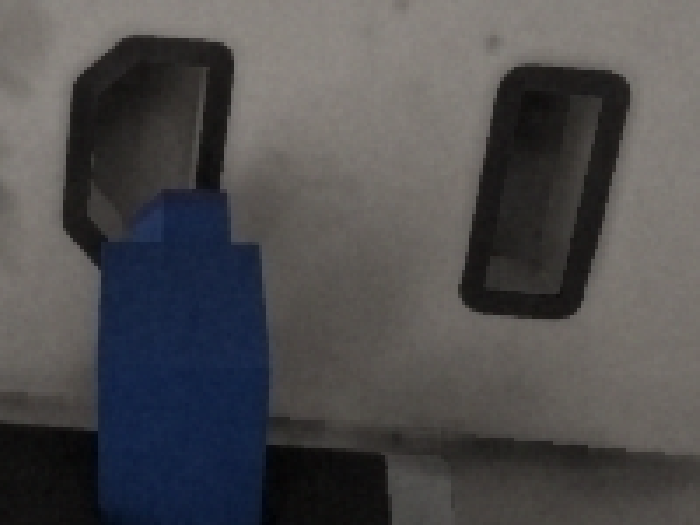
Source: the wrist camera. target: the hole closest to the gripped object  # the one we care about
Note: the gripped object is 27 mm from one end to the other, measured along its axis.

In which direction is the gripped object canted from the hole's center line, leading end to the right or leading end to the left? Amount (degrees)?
0°

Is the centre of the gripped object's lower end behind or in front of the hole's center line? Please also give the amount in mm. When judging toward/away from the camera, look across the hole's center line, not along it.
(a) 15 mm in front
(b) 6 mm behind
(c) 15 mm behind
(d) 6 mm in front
b

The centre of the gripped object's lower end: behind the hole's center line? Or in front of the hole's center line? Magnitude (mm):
6 mm behind

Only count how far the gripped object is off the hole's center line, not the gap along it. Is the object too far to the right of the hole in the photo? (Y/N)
Y

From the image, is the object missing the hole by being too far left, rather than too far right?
No

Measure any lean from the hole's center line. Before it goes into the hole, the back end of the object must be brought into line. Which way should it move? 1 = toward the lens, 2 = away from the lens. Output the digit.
1

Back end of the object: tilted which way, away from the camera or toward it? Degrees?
Away from the camera, 13°
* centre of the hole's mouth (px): [145, 162]
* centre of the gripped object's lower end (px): [177, 279]
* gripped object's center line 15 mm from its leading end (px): [178, 385]
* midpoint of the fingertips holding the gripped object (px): [178, 457]
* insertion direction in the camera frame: [0.05, -0.42, 0.90]
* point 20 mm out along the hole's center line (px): [143, 231]
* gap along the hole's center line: 14 mm
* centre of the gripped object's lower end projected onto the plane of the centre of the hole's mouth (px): [176, 226]
